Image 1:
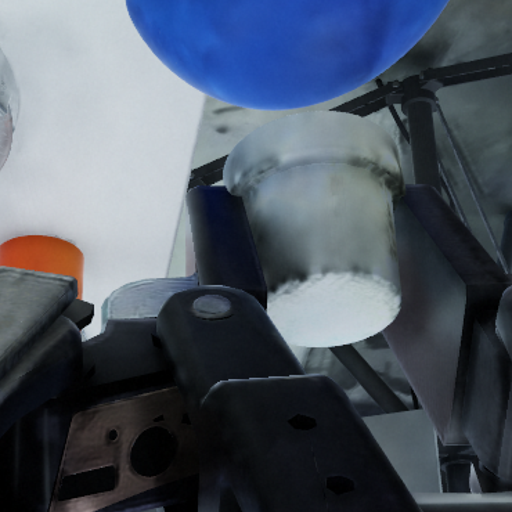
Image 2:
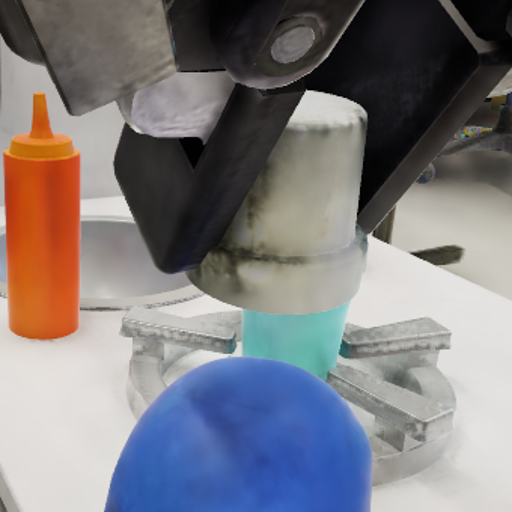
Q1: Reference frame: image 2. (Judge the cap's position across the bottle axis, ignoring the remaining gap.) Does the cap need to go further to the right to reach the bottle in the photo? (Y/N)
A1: N

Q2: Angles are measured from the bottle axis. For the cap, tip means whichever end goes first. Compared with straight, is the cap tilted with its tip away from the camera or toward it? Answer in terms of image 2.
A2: It's tilted with its tip away from the camera.

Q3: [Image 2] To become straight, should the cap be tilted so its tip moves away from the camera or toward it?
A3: It should be tilted so its tip moves toward the camera.

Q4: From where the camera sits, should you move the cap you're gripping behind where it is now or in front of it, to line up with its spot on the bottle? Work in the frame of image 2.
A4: Behind

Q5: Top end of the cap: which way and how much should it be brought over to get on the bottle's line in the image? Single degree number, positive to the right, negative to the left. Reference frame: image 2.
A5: -2°

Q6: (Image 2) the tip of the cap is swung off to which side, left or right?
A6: left
